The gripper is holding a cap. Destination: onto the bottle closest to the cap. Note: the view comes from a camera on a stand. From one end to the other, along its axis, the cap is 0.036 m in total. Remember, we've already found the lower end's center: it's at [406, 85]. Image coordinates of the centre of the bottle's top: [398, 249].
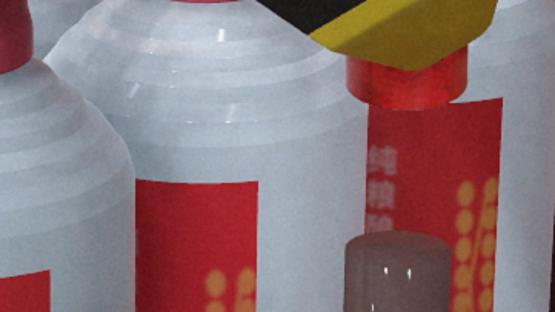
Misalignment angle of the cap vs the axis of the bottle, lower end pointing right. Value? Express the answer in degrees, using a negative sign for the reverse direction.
1

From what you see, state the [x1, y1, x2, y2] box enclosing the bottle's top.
[345, 230, 451, 268]

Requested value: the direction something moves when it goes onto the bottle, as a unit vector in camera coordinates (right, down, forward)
[-0.04, 0.95, 0.32]

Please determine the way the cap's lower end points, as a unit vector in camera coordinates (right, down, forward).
[-0.01, 0.89, 0.45]

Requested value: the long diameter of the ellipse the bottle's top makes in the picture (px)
106 px

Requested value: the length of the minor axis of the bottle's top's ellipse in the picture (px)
38 px

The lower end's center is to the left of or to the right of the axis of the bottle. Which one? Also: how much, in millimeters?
0 mm

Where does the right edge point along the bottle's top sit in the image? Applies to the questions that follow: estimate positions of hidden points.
[452, 251]

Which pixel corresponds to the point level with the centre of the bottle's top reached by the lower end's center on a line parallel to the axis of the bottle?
[400, 248]

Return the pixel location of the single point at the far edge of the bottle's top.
[399, 230]

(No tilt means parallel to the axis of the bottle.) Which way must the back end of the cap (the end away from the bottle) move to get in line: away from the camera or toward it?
Away from the camera

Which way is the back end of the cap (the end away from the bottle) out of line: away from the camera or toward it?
Toward it

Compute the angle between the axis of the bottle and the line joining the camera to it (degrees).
69°

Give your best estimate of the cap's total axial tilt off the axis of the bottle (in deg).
8°
